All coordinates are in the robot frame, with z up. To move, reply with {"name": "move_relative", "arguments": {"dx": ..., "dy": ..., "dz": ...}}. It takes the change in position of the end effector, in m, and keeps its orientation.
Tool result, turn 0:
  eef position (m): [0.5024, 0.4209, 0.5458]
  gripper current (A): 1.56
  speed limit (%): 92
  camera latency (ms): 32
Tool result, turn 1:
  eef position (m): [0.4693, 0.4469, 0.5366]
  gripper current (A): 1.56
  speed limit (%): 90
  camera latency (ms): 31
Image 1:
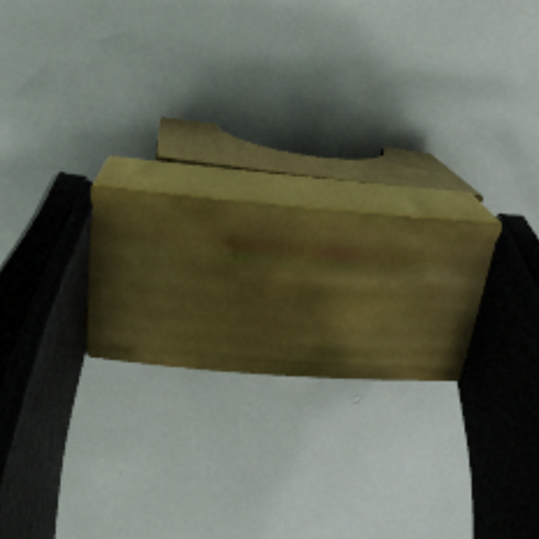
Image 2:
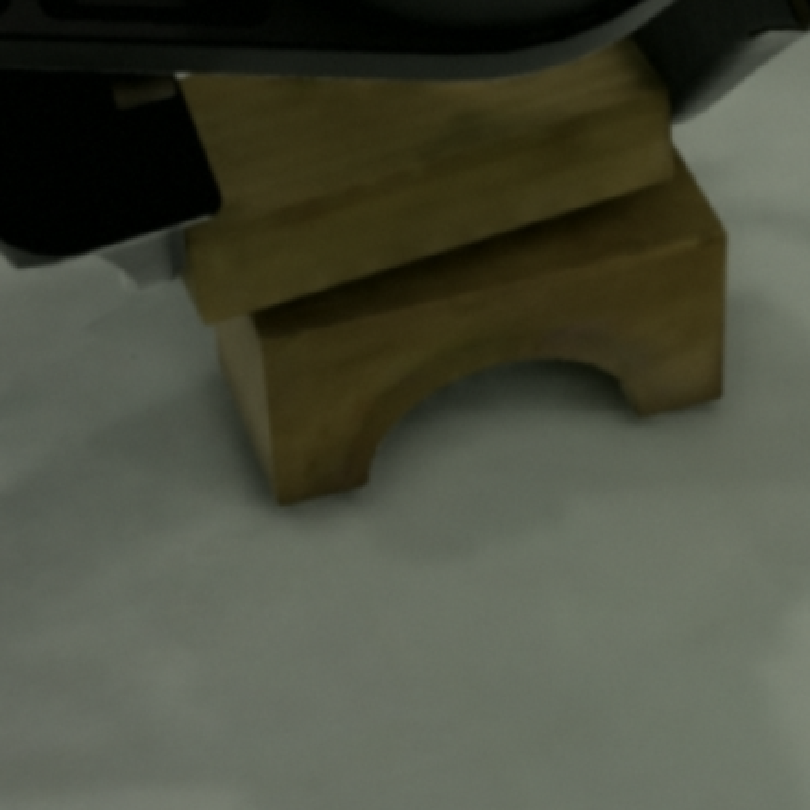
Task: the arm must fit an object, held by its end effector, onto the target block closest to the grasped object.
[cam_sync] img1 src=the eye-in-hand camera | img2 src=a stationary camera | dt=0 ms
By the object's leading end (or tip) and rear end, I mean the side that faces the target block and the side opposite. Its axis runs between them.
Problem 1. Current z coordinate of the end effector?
0.5366

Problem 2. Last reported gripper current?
1.56 A

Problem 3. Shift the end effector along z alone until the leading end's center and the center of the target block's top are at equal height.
{"name": "move_relative", "arguments": {"dx": 0.0000, "dy": 0.0000, "dz": -0.0053}}

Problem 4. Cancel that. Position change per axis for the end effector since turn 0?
[-0.0331, 0.0260, -0.0092]

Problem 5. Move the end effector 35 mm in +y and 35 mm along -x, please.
{"name": "move_relative", "arguments": {"dx": -0.0350, "dy": 0.0350, "dz": 0.0000}}
